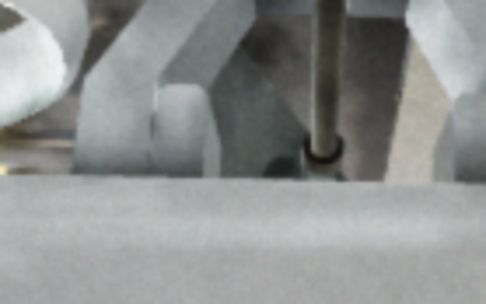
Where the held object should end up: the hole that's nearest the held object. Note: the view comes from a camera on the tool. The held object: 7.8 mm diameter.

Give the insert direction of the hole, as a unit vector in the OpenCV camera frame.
[-0.07, 0.49, 0.87]
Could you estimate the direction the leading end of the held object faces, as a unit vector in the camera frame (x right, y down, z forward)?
[-0.07, 0.62, 0.78]
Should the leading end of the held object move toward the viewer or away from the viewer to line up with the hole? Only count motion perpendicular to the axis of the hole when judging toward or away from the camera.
toward
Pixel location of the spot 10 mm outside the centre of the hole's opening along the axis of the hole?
[285, 158]
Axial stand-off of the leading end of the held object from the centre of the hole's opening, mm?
2.1 mm
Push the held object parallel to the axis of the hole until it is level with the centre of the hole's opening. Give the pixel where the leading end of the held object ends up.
[322, 161]
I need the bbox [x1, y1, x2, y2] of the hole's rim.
[262, 155, 309, 200]
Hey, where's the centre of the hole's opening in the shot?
[285, 177]
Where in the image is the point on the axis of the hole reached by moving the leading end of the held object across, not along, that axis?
[285, 173]
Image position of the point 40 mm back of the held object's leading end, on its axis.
[328, 30]
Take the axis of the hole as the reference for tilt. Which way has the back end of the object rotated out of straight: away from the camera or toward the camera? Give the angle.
Away from the camera, 9.0°
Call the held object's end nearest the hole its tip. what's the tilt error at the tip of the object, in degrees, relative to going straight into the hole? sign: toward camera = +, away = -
+9.0°
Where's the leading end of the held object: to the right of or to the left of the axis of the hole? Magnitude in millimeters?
right, 6.9 mm
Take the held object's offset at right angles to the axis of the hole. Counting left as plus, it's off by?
-6.9 mm
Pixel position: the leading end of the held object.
[323, 157]
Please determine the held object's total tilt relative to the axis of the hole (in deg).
9.0°
